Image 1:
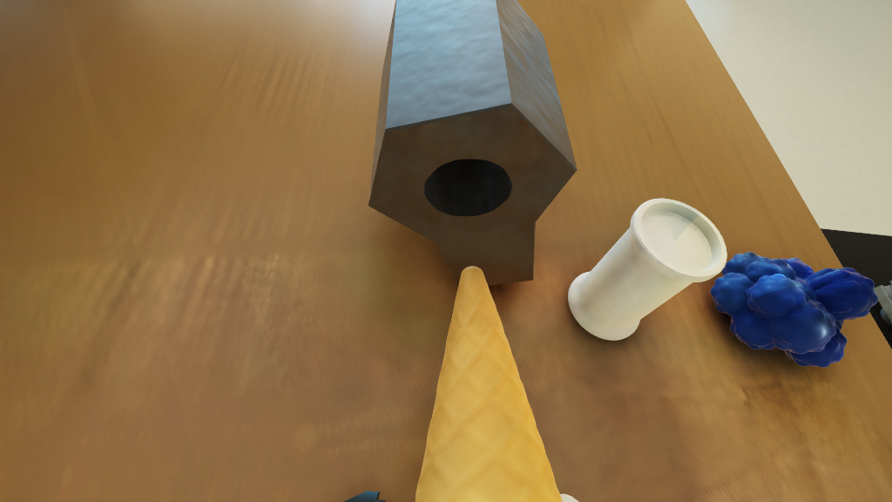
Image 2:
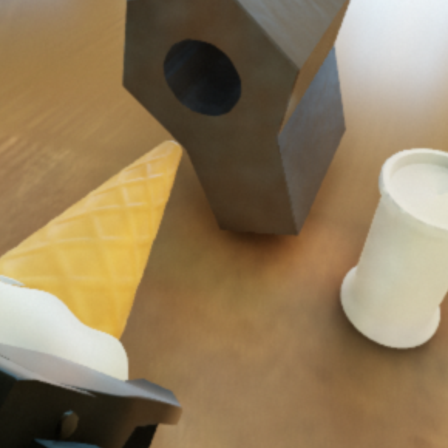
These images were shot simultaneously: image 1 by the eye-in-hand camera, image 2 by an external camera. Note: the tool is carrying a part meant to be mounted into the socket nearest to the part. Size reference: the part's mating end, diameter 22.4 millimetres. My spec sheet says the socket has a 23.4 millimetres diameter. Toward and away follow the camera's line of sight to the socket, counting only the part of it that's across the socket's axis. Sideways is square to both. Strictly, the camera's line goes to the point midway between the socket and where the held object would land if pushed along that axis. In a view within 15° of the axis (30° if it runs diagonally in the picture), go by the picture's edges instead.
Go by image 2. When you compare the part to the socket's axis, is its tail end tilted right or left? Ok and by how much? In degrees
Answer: 3° right

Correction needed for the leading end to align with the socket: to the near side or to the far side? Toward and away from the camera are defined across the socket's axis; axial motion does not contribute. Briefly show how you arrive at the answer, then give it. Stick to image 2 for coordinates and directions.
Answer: Image 2: leading end at [174, 145], socket at [201, 79]
Image 1: leading end at [471, 267], socket at [467, 190]
Let g be the gap along the axis, d the offset away from image 2's camera, and s the offset to the right in image 2
s ≈ 6.2 mm
In image 2 it looks 16.8 mm out along the axis: 0.65 g + 0.76 d - 0.03 s = 16.8
In image 1 it looks -0.2 mm across the axis (right is positive): -0.71 d + 0.7 s = -0.2
Solving: g = 18.7 mm, d = 6.4 mm
Answer: near side

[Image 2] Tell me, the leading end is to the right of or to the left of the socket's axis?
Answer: right

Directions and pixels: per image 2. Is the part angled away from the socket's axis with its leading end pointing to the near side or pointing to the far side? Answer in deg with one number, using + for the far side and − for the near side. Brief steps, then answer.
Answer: If it were straight, the part would be seen about 48° from end-on
It's seen about 50° from end-on
Its tail end leans 50 - 48 = 2° to the far side, so its leading end points to the near side
Answer: -2
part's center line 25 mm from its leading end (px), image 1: [478, 364]
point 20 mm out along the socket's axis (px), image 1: [471, 254]
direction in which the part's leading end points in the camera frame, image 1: [-0.03, -0.88, 0.48]
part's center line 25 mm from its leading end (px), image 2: [122, 216]
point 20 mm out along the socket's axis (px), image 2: [164, 118]
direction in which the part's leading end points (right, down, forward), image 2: [0.37, -0.62, 0.69]
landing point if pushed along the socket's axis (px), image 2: [206, 107]
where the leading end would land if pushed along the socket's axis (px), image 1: [468, 210]
